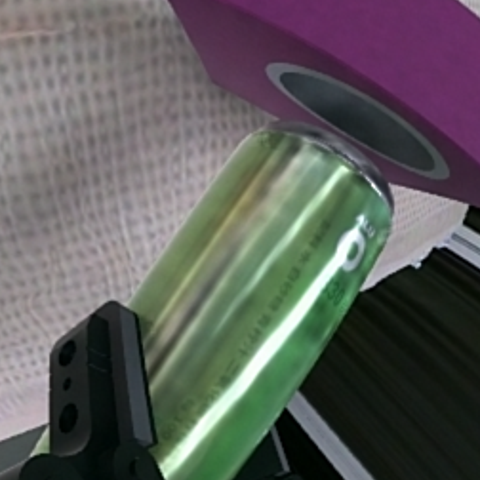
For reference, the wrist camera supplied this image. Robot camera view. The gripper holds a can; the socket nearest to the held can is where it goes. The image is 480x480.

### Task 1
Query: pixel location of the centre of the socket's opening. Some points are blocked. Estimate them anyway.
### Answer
(356, 122)
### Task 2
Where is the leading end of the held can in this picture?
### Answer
(324, 174)
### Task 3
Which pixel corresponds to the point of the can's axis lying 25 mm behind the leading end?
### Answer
(285, 236)
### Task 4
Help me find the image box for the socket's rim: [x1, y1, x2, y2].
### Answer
[279, 72, 435, 170]
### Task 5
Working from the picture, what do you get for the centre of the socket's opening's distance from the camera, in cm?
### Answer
13.2 cm
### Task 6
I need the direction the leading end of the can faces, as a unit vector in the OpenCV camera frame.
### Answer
[0.56, -0.82, 0.08]
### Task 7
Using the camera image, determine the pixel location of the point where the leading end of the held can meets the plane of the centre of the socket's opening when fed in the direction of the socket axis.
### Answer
(355, 121)
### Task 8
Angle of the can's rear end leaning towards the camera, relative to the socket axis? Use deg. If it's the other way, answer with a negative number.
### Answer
+24
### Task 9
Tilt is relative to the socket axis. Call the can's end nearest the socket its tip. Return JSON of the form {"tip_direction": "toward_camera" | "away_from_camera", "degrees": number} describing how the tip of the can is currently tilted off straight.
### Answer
{"tip_direction": "away_from_camera", "degrees": 24}
